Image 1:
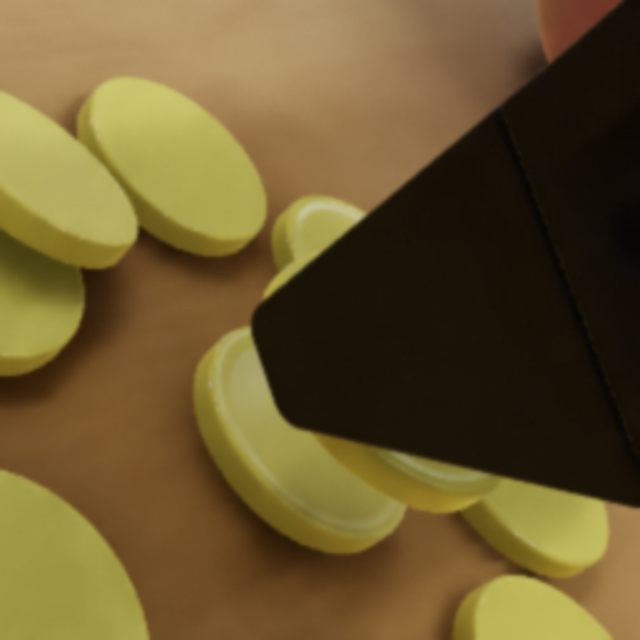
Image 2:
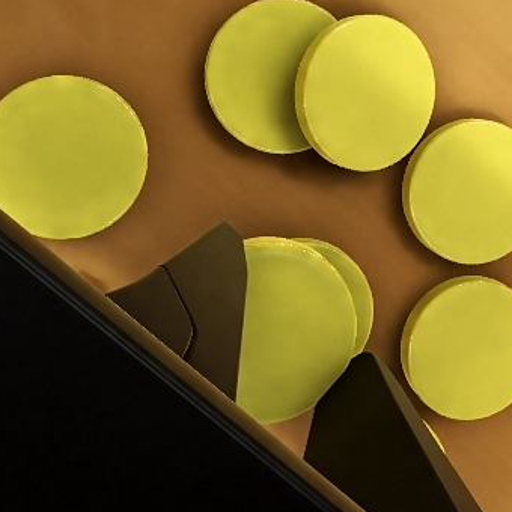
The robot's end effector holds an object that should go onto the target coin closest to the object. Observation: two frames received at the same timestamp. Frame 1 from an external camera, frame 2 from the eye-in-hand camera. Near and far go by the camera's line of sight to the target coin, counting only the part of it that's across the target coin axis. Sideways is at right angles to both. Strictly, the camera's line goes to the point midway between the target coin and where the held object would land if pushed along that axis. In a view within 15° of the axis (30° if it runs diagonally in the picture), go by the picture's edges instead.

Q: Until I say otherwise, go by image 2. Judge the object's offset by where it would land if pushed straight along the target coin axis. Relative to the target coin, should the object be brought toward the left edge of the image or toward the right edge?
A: It should be brought toward the right edge.

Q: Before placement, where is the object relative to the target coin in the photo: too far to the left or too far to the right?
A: It's too far to the left.

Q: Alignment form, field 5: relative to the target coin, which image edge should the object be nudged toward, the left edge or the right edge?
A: Right edge

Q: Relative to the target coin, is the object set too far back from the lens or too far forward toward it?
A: Too far forward toward the lens, 10.1 mm.
